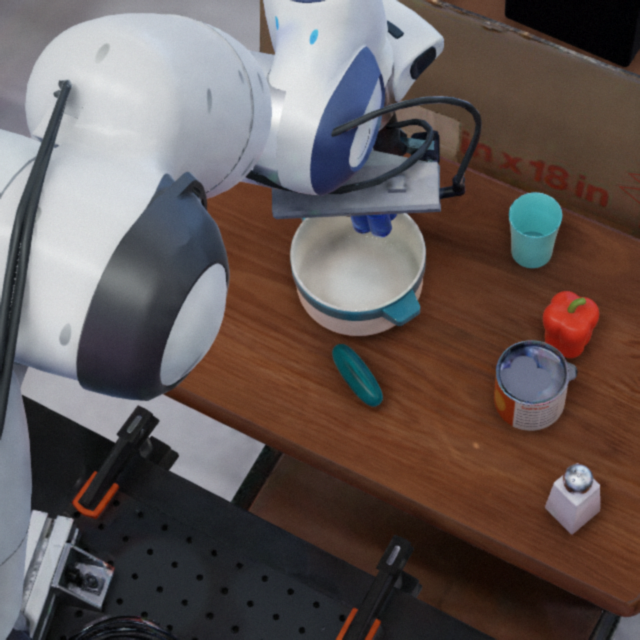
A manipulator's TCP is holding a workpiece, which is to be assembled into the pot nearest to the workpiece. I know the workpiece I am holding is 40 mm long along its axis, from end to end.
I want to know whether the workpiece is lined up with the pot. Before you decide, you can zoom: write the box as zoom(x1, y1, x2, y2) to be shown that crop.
zoom(240, 100, 530, 390)
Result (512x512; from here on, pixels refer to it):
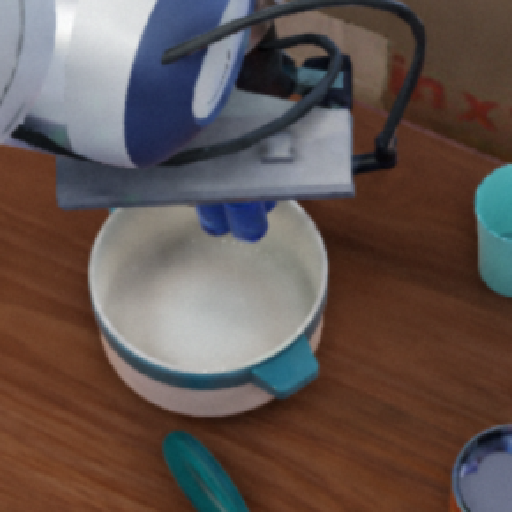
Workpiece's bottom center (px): (238, 209)
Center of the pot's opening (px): (207, 268)
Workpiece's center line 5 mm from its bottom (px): (237, 204)
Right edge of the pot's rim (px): (322, 261)
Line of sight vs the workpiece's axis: 29 deg
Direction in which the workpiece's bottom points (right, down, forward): [0.15, 0.42, 0.90]
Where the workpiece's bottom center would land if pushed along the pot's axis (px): (239, 227)
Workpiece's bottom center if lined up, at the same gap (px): (206, 250)
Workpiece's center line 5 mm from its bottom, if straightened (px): (238, 203)
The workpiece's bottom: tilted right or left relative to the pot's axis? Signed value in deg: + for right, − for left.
5
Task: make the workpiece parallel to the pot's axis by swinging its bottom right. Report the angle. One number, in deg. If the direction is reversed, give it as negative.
-5
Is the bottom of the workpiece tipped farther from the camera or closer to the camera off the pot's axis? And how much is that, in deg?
4 deg farther
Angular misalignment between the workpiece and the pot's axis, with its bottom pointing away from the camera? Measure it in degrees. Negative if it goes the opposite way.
4
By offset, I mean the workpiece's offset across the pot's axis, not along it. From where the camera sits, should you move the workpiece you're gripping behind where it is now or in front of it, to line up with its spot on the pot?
In front
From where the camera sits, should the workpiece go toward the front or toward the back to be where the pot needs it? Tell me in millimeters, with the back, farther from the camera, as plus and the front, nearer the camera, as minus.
-24 mm
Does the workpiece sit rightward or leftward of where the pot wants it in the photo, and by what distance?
Rightward, 18 mm
